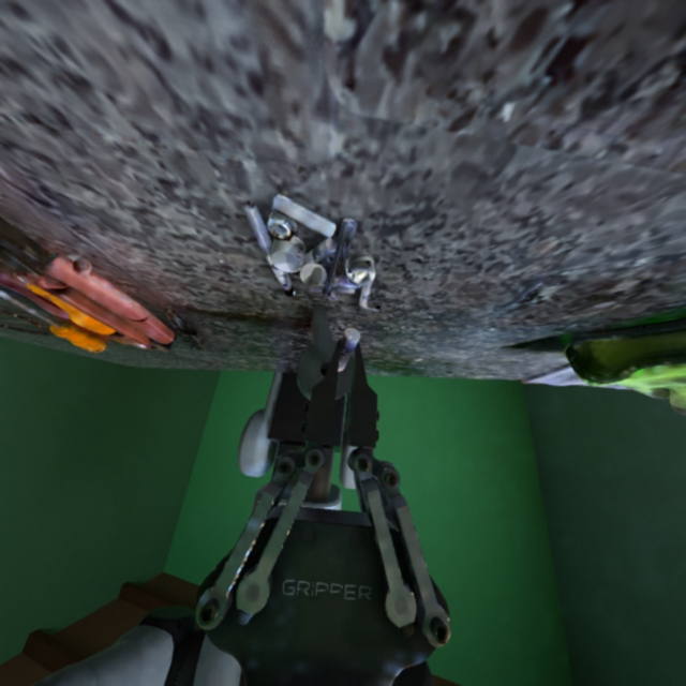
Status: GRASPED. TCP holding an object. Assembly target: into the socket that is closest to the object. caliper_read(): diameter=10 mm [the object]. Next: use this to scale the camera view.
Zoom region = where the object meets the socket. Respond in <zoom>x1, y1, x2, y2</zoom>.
<zoom>280, 300, 390, 410</zoom>
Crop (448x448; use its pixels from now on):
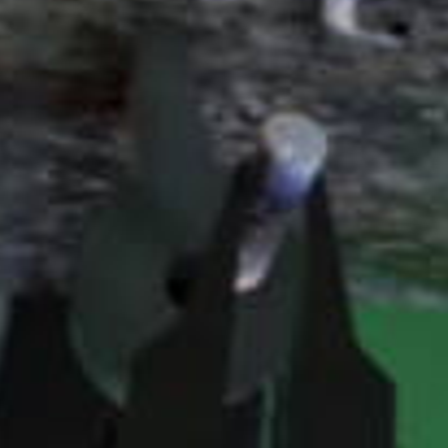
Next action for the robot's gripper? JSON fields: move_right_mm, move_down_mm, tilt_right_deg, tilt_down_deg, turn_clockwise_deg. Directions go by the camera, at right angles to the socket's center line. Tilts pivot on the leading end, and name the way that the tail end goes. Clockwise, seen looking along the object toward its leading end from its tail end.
{"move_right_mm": -6.1, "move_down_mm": 0.8, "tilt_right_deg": -1, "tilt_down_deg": 11, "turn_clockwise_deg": 0}
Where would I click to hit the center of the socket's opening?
(195, 280)
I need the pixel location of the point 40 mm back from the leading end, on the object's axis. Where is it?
(286, 155)
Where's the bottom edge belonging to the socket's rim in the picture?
(194, 312)
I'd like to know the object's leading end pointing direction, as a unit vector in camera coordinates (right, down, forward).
[-0.20, 0.49, 0.85]
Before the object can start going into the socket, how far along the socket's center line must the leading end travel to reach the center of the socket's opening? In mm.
Unclear when looking along the axis: probably 0 to 15 mm. A side view would help.
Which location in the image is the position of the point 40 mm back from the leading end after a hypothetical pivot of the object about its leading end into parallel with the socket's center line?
(284, 203)
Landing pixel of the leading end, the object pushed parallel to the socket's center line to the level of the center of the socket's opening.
(226, 277)
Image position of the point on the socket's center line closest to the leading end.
(203, 268)
